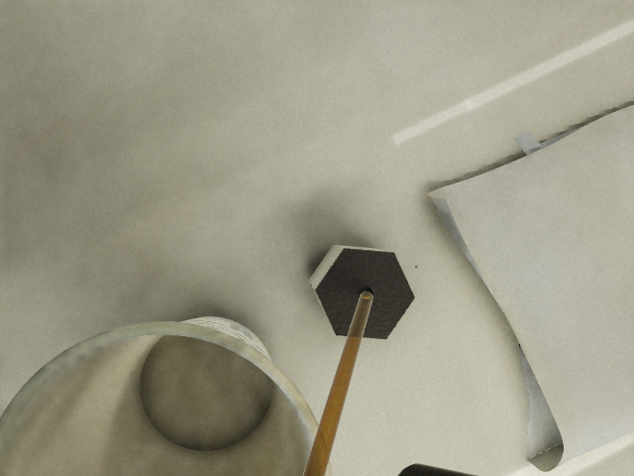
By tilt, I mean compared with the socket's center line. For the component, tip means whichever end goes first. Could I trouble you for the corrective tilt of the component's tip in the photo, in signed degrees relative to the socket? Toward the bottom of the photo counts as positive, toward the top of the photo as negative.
+18.5°

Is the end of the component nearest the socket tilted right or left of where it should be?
right
